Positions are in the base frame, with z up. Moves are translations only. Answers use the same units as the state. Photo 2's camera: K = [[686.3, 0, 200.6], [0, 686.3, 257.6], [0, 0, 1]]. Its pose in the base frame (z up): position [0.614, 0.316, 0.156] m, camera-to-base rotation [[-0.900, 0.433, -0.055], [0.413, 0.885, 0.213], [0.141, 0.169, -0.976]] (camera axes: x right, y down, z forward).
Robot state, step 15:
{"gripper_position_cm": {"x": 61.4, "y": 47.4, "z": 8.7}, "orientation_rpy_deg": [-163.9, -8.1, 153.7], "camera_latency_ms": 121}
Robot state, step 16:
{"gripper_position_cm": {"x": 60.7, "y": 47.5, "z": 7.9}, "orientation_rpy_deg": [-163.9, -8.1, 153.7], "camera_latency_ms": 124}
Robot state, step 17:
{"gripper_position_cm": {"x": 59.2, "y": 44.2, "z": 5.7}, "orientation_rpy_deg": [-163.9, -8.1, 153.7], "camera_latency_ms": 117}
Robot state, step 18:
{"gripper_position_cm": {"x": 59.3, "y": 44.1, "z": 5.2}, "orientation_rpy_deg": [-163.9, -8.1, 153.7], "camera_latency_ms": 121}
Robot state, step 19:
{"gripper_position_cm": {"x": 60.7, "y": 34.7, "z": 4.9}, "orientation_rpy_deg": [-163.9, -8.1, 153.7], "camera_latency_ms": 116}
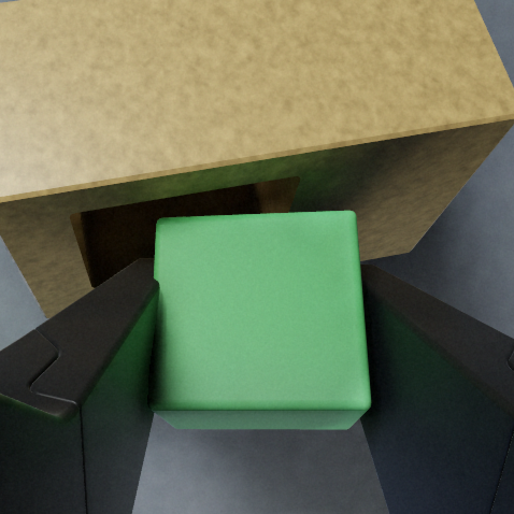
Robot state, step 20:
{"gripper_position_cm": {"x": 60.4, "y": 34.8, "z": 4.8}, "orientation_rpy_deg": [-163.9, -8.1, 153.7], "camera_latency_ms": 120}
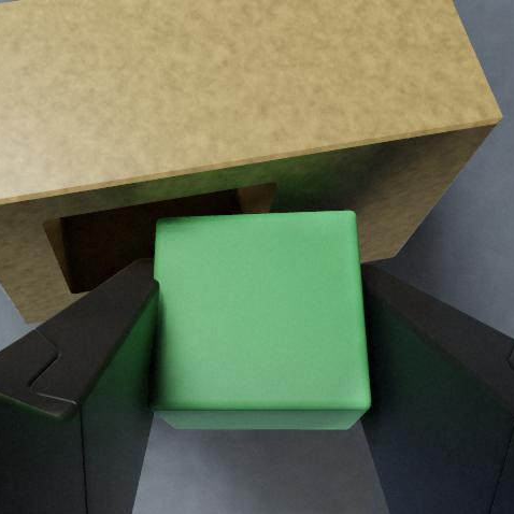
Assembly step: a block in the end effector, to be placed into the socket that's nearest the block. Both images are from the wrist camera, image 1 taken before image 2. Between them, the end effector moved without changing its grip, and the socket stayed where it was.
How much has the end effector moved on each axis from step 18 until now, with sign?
{"x": 1.1, "y": -9.3, "z": -0.4}
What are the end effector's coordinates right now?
{"x": 60.4, "y": 34.8, "z": 4.8}
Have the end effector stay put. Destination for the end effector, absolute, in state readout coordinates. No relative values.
{"x": 60.4, "y": 34.8, "z": 4.8}
